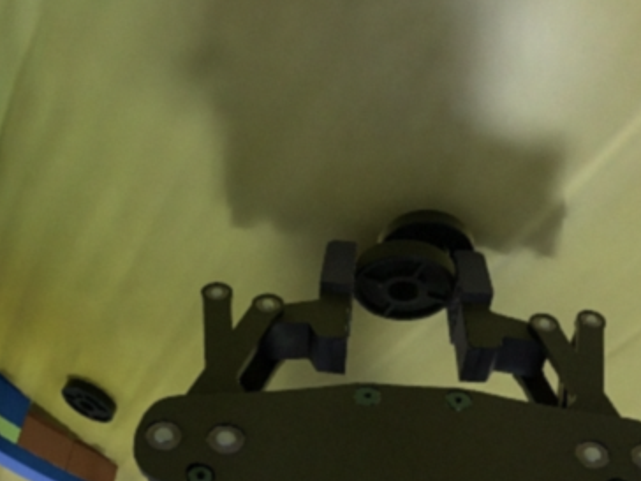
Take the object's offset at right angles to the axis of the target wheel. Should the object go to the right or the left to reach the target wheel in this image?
The right
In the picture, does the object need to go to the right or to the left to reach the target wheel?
It needs to go to the right.
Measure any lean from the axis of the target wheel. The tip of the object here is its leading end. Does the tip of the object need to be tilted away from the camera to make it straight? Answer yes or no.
yes
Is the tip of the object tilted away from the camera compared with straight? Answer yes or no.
no
